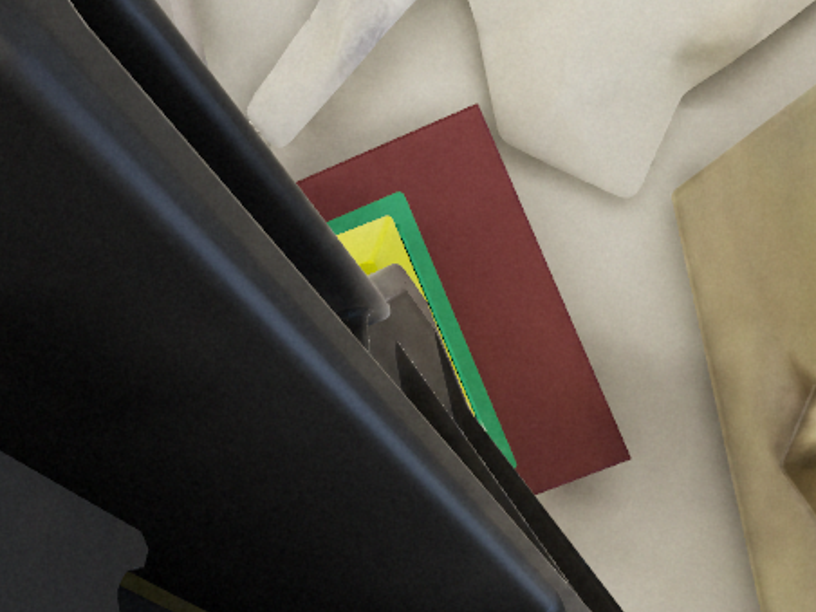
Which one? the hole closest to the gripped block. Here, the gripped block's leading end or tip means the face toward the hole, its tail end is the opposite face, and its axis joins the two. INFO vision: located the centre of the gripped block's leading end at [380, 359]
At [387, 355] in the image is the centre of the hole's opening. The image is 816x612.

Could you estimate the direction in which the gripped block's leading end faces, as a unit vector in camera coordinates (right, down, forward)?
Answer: [0.18, -0.41, 0.90]

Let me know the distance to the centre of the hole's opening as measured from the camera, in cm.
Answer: 19.3 cm

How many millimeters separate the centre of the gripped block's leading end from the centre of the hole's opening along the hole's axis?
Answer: Hard to tell when looking along the axis: about 8 to 28 mm. A look from the side would settle it.

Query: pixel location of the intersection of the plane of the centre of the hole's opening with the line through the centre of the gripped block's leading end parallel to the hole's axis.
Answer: [385, 361]

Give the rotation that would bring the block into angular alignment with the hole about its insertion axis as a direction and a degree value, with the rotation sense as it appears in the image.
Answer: anticlockwise 1.6 deg

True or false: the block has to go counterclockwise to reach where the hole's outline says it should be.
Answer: True.

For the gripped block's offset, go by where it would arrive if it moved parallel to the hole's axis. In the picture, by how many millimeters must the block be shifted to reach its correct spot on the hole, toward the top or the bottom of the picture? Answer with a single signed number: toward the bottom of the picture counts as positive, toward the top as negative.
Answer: -1.5 mm

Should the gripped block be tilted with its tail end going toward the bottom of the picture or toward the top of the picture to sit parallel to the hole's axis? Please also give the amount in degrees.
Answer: Unclear from this view: probably between 56.0° up and 20.0° up. I'd look again from closer, or from another side.

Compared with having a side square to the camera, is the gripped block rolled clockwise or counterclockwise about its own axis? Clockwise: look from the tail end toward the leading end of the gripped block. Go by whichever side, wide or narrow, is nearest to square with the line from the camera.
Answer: Counterclockwise

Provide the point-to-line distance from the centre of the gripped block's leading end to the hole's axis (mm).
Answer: 1.6 mm
